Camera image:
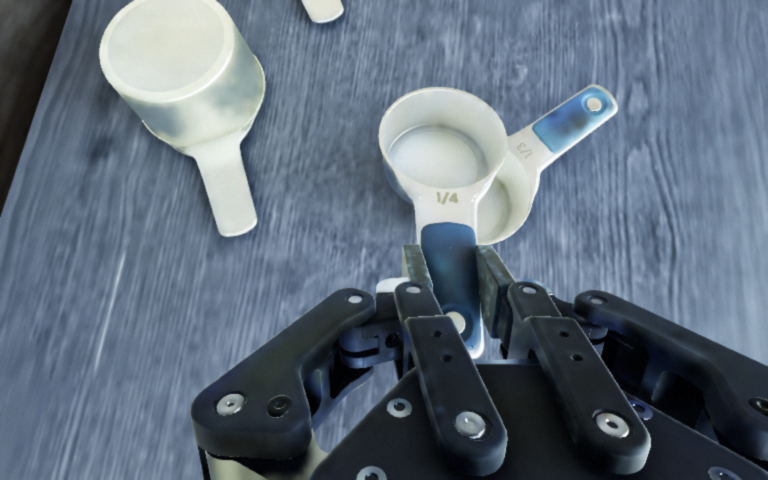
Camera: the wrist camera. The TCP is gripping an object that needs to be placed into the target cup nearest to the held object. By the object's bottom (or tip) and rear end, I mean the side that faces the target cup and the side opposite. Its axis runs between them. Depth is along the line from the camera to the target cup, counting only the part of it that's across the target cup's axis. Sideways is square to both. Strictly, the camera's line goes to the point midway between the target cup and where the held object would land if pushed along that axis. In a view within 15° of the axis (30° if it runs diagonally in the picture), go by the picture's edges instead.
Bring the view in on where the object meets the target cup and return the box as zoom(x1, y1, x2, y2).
zoom(280, 10, 640, 370)
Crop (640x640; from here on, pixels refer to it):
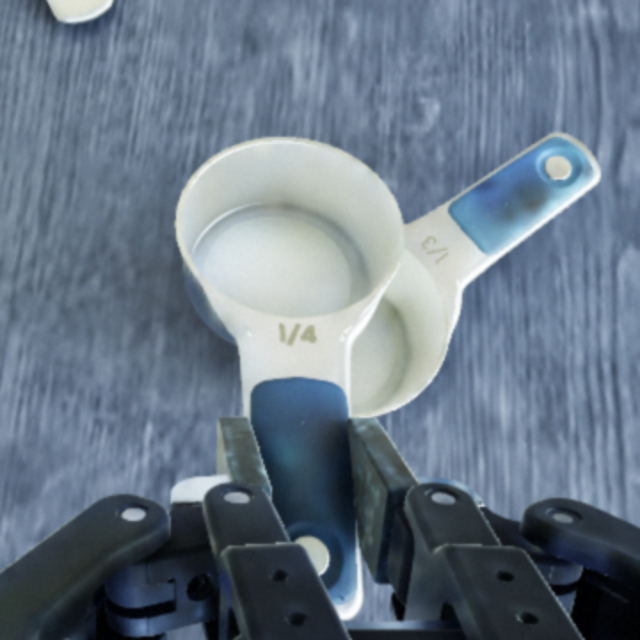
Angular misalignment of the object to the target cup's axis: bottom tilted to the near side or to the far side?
Near side
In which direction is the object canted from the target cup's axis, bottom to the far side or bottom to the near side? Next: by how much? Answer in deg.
10° to the near side
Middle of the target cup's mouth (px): (346, 317)
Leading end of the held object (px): (276, 277)
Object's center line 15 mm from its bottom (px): (284, 246)
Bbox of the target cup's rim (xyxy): [248, 227, 445, 412]
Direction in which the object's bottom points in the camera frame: [-0.02, 0.41, 0.91]
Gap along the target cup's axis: 18.4 mm
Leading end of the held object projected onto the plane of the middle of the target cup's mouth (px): (270, 301)
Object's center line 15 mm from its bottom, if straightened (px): (283, 255)
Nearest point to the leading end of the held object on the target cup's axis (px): (360, 295)
